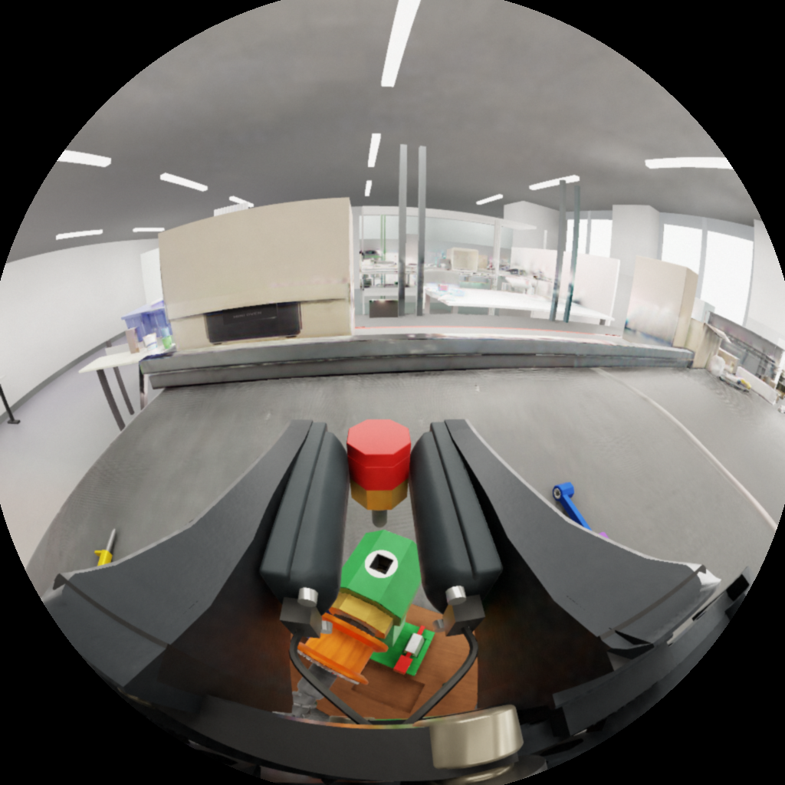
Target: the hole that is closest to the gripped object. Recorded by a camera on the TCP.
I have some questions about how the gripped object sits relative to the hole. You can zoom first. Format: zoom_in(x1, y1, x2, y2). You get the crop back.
zoom_in(290, 420, 470, 600)
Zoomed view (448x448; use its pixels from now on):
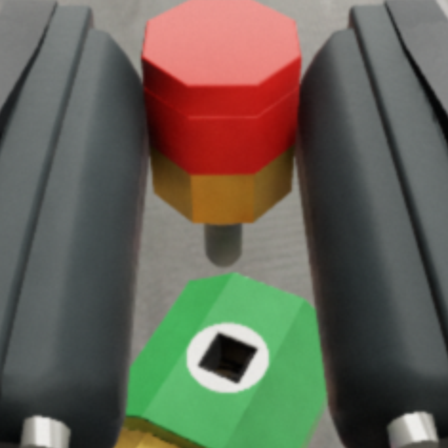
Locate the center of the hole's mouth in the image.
(227, 357)
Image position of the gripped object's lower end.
(223, 258)
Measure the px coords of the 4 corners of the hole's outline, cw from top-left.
(218, 333), (255, 348), (237, 381), (199, 364)
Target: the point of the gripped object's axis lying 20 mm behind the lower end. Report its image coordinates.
(222, 155)
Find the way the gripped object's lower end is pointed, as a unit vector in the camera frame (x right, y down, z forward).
[-0.02, 0.90, 0.43]
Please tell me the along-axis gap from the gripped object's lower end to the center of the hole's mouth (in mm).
24.6 mm
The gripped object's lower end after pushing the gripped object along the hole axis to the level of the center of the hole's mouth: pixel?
(227, 341)
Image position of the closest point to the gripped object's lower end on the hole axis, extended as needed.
(224, 276)
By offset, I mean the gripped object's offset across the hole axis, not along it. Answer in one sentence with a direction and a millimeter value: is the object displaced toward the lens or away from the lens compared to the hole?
It is displaced 2.9 mm away from the lens.
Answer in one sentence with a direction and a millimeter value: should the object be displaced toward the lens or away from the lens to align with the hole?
It should be displaced 2.9 mm toward the lens.
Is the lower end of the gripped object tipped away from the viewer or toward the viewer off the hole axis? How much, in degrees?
Toward, 2°
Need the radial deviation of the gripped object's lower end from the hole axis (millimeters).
2.9 mm
